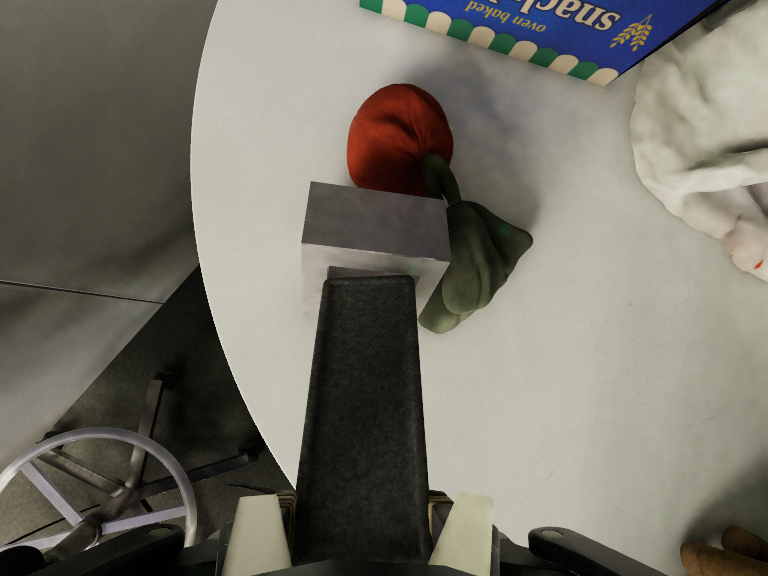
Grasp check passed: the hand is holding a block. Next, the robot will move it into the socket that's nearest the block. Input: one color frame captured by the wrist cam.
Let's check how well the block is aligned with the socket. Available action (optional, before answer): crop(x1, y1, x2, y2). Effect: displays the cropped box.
crop(160, 106, 630, 576)
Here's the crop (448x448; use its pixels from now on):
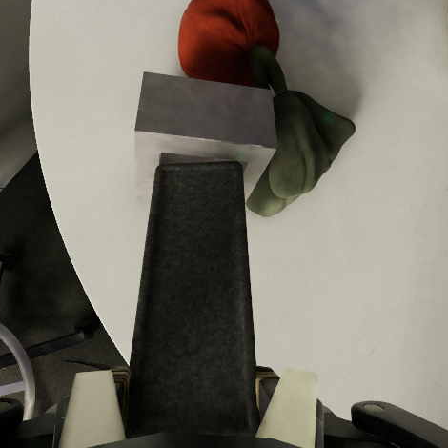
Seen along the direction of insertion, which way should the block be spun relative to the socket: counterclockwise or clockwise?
It should be spun clockwise.
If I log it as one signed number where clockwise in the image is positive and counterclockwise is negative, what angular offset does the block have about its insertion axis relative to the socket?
-14°
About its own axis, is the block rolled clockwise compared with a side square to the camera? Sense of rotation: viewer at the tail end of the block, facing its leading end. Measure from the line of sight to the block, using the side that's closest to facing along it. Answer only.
no
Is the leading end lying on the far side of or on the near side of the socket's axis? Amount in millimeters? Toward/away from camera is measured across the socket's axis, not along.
near side, 3.3 mm
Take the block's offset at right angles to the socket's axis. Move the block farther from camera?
Yes
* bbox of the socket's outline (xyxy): [156, 152, 249, 189]
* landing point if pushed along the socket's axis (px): [201, 169]
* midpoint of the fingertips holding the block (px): [191, 395]
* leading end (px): [201, 178]
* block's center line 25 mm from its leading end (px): [200, 214]
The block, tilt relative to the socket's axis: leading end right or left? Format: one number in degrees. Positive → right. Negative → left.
0
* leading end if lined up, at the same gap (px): [200, 181]
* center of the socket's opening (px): [200, 172]
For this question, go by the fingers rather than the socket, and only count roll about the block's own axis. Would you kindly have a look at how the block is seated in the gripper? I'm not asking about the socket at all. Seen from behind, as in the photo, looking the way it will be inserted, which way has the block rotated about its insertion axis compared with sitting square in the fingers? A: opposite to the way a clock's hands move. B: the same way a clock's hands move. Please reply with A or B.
A
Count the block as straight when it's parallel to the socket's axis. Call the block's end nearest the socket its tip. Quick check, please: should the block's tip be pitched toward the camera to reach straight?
Yes
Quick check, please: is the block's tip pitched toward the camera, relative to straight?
No
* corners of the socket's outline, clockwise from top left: [160, 152], [249, 161], [235, 189], [156, 182]
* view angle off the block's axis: 52°
